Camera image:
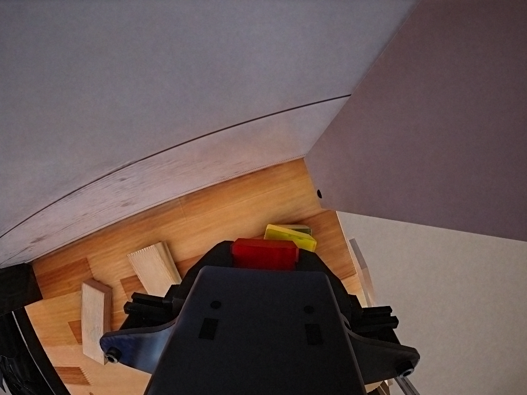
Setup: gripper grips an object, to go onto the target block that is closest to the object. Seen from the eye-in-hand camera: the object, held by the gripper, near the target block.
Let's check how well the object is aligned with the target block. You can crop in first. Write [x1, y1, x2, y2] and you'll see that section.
[170, 200, 350, 380]
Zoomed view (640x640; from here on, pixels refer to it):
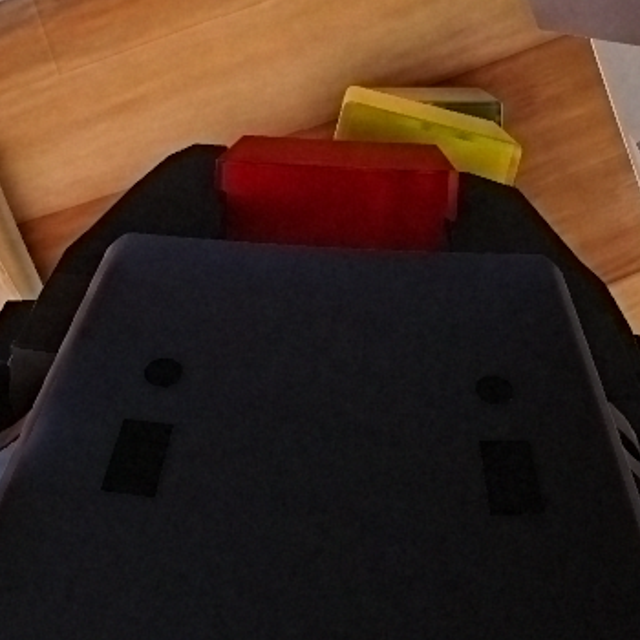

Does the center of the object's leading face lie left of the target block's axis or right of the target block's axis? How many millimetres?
left, 11.7 mm

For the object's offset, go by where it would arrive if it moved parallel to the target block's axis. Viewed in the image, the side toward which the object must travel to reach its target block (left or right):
Right

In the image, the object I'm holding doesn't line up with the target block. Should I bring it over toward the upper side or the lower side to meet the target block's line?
upper

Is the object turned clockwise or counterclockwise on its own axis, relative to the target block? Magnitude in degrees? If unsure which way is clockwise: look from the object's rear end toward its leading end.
counterclockwise, 12°

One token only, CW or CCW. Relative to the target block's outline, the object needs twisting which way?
CW

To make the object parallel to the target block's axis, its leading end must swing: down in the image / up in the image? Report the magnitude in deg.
up, 2°

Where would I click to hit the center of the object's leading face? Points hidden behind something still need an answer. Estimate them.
(335, 230)

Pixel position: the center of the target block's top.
(411, 212)

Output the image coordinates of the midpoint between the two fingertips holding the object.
(334, 235)

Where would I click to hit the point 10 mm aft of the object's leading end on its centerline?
(334, 245)

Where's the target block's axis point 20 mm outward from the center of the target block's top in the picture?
(419, 247)

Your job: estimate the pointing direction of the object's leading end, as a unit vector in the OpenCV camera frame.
[0.01, 0.05, 1.00]

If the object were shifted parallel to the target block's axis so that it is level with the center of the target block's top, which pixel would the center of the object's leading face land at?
(335, 224)
